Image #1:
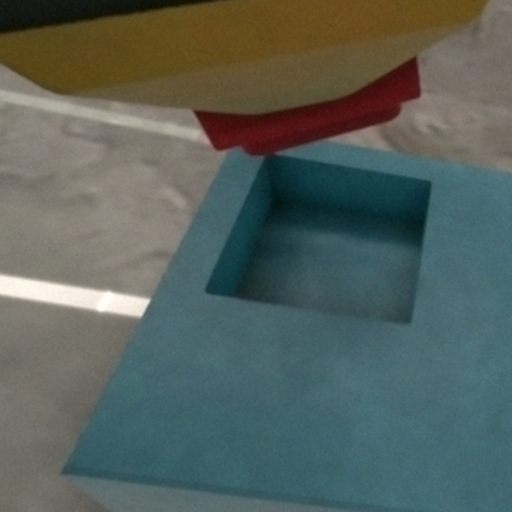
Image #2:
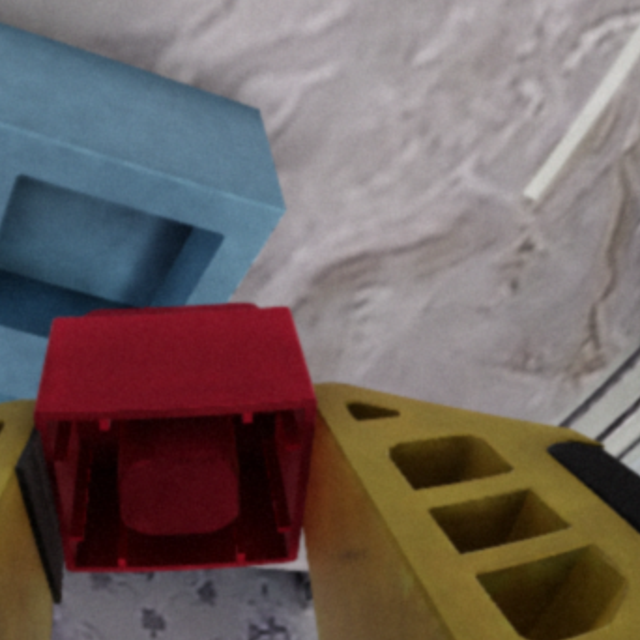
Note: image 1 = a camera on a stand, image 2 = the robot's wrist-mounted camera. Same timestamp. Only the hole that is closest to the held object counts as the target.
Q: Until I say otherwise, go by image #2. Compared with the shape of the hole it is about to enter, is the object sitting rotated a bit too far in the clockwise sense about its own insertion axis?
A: No

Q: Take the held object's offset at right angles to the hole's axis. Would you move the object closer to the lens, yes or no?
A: No

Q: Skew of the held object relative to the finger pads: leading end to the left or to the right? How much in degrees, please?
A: 0 deg

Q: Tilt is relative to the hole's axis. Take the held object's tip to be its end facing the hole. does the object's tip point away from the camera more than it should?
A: yes

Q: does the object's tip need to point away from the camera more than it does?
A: no
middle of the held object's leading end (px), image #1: (312, 89)
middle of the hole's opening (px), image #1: (331, 230)
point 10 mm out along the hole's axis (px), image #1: (331, 194)
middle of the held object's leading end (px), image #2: (174, 377)
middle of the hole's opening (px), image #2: (90, 280)
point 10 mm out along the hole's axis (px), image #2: (86, 322)
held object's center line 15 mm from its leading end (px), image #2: (177, 447)
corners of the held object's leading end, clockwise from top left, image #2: (76, 308), (265, 299), (260, 434), (93, 442)
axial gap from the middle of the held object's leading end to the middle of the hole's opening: 22 mm
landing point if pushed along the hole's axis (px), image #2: (170, 275)
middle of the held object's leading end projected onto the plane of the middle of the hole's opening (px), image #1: (316, 179)
